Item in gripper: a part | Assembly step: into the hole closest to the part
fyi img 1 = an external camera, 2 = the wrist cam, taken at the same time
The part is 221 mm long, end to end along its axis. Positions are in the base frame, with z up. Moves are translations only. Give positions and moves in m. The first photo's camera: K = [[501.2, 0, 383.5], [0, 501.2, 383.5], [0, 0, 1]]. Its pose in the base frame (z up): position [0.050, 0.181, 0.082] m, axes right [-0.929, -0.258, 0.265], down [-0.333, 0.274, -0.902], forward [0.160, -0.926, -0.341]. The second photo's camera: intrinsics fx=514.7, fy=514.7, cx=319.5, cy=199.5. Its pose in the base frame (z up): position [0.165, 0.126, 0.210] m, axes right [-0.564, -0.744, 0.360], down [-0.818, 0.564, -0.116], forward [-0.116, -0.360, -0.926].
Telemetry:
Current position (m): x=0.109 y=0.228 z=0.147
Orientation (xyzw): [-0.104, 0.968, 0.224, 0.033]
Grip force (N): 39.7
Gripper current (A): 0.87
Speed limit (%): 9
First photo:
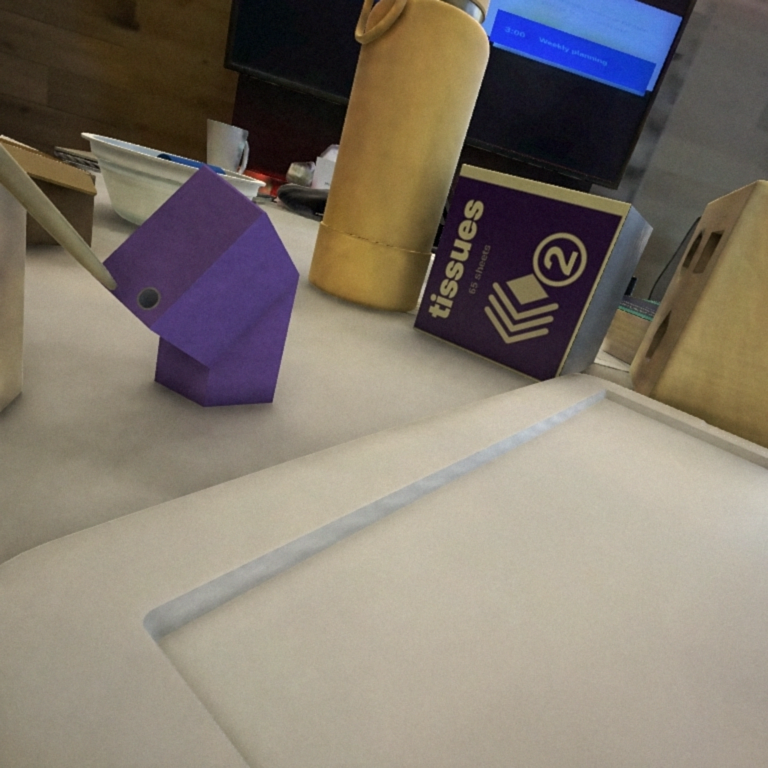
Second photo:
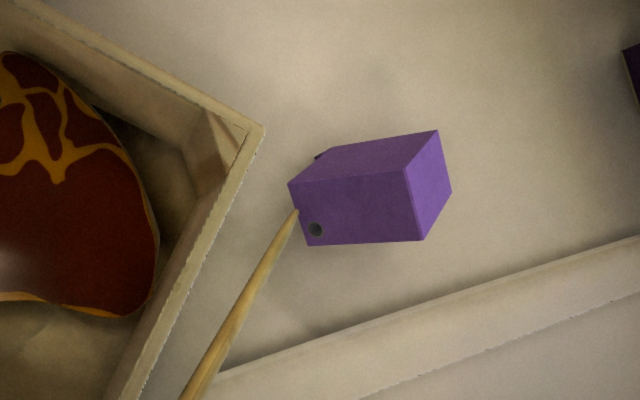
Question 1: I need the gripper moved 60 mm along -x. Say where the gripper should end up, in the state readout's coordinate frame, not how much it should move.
x=0.049 y=0.228 z=0.147
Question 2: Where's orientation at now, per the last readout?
[-0.104, 0.968, 0.224, 0.033]
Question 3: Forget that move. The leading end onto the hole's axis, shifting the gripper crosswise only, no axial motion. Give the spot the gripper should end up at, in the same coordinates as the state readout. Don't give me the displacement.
x=0.100 y=0.228 z=0.148
